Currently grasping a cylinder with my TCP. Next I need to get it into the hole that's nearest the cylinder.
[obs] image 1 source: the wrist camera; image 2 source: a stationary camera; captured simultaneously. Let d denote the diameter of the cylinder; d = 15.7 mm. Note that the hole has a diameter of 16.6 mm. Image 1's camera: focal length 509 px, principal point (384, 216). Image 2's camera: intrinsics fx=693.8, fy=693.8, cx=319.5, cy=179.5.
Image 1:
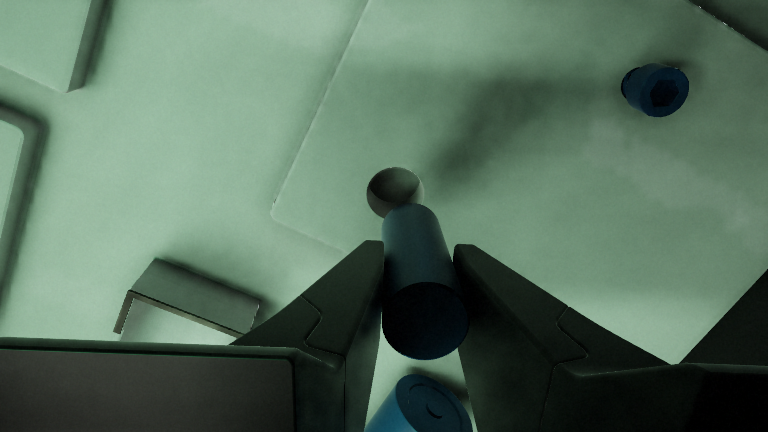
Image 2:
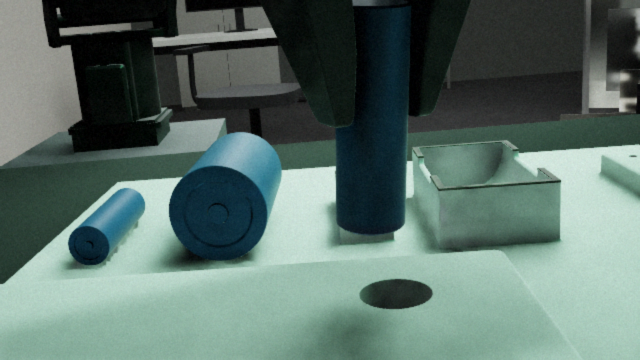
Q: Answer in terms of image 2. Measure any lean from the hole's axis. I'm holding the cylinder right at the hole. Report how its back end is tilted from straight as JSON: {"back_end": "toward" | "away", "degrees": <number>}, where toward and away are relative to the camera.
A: {"back_end": "toward", "degrees": 5}
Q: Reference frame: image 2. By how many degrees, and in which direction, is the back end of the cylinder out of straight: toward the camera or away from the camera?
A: 5°, toward the camera
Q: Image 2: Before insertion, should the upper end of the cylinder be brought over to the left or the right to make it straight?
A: left
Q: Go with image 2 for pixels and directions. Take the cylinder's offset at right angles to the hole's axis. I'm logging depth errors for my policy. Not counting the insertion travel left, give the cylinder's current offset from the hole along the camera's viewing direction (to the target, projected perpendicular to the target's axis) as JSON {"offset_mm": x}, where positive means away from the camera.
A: {"offset_mm": 1}
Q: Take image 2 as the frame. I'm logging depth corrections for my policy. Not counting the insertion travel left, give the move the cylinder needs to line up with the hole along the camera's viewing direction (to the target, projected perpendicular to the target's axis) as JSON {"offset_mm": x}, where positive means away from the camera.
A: {"offset_mm": -1}
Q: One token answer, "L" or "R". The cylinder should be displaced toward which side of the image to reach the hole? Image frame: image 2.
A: R
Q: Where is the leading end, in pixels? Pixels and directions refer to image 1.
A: (410, 230)
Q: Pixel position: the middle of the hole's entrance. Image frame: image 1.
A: (395, 194)
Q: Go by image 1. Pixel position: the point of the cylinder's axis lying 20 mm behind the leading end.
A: (415, 259)
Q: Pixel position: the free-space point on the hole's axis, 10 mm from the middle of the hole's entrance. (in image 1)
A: (396, 207)
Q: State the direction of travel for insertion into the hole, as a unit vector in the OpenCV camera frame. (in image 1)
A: [-0.01, -0.41, 0.91]
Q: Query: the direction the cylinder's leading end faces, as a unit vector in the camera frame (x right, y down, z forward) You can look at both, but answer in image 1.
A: [-0.01, -0.31, 0.95]
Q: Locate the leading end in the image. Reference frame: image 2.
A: (370, 222)
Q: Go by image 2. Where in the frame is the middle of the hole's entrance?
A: (395, 293)
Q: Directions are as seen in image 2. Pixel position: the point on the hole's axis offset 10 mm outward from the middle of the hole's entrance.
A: (393, 252)
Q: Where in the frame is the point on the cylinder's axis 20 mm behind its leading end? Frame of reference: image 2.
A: (371, 138)
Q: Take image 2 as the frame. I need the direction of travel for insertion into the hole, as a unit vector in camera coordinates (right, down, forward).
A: [0.07, 0.97, 0.25]
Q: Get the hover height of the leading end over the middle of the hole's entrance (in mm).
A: 17 mm
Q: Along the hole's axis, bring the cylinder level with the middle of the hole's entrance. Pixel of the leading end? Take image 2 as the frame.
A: (374, 291)
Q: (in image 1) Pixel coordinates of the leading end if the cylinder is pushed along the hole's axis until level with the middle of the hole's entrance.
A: (407, 205)
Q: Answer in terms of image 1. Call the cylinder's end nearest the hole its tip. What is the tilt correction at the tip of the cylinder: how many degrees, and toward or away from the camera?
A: 6° toward the camera
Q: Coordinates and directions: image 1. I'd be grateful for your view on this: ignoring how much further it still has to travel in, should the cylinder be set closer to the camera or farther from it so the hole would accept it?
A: closer
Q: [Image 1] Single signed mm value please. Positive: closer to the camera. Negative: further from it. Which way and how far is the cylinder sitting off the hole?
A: -4
